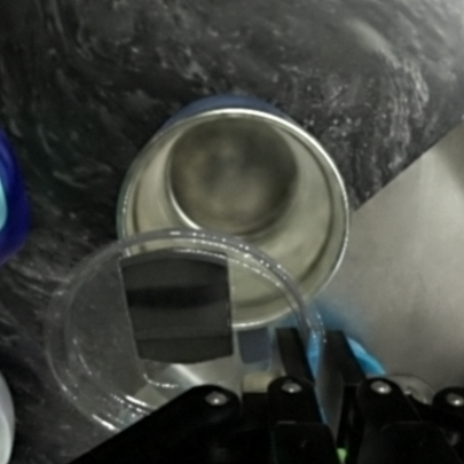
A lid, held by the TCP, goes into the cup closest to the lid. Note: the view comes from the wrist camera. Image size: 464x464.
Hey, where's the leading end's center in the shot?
(185, 331)

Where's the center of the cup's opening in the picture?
(234, 226)

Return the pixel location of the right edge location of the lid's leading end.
(304, 336)

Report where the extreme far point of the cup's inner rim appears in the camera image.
(228, 325)

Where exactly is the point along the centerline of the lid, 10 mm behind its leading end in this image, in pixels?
(183, 350)

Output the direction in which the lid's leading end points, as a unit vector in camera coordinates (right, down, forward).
[0.03, -0.62, 0.79]

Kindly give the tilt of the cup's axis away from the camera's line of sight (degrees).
17

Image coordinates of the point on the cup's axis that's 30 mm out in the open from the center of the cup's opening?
(236, 253)

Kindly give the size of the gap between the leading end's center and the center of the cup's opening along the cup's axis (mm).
35

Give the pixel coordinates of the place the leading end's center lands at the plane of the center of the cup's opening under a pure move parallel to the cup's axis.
(191, 289)

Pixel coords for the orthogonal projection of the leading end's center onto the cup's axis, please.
(237, 258)

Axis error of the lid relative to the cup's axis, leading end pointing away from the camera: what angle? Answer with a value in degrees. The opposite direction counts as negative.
-10

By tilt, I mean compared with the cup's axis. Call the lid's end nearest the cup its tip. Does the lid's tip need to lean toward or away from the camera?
It needs to lean away from the camera.

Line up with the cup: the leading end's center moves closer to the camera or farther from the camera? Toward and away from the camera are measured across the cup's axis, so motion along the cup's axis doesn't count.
closer

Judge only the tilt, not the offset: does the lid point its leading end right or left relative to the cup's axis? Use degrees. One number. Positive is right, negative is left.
0

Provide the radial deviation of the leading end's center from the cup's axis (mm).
31
